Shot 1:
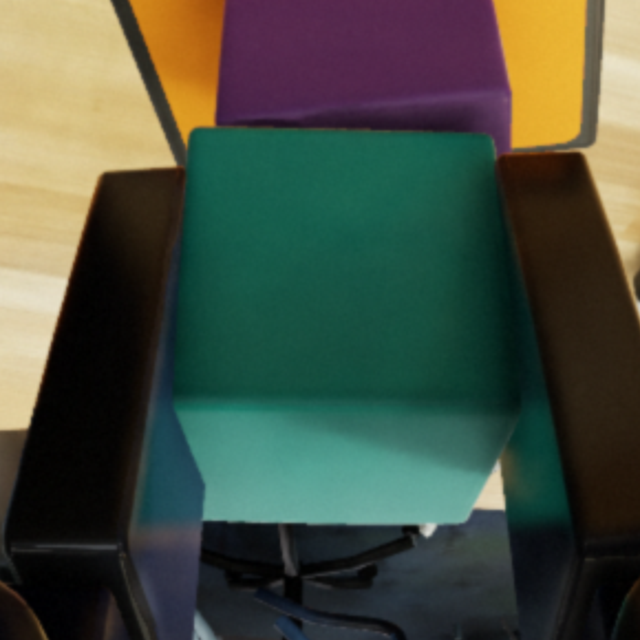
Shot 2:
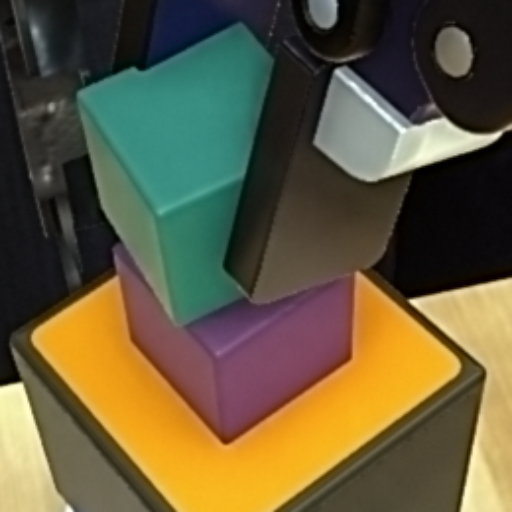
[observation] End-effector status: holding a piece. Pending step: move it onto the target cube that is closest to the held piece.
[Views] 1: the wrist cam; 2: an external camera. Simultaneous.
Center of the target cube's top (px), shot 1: [375, 201]
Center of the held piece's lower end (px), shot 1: [335, 215]
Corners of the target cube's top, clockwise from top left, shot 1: [209, 122], [514, 91], [511, 266], [263, 287]
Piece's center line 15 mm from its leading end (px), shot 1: [336, 361]
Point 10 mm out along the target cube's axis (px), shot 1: [380, 293]
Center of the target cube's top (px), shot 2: [232, 252]
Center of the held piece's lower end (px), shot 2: [215, 231]
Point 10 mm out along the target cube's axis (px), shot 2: [228, 208]
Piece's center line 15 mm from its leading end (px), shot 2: [207, 162]
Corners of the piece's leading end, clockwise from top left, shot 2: [100, 208], [251, 140], [339, 255], [176, 331]
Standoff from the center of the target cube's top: 1.3 mm
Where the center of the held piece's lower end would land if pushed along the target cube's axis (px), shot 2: [216, 236]
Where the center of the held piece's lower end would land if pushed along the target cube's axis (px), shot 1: [334, 204]
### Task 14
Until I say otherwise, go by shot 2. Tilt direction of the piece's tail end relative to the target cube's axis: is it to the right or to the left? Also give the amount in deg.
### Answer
Left, 1.3°
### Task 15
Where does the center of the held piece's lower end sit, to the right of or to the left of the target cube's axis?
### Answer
Left
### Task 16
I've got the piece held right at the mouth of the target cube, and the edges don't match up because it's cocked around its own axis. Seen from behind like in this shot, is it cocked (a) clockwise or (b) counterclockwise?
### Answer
a
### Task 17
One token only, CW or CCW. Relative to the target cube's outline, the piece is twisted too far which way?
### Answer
CW
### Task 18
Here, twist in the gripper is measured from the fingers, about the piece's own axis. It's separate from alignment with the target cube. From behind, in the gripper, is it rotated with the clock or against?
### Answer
with
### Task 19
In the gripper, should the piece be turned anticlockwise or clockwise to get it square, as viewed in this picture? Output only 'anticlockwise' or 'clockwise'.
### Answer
anticlockwise
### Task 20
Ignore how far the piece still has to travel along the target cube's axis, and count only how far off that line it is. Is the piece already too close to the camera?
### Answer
No
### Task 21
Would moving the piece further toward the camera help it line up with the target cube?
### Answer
Yes
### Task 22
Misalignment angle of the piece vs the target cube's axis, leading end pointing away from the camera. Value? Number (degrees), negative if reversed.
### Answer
0.1
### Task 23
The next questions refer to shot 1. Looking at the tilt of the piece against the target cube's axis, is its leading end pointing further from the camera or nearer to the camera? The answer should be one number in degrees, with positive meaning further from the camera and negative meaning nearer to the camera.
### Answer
-1.2
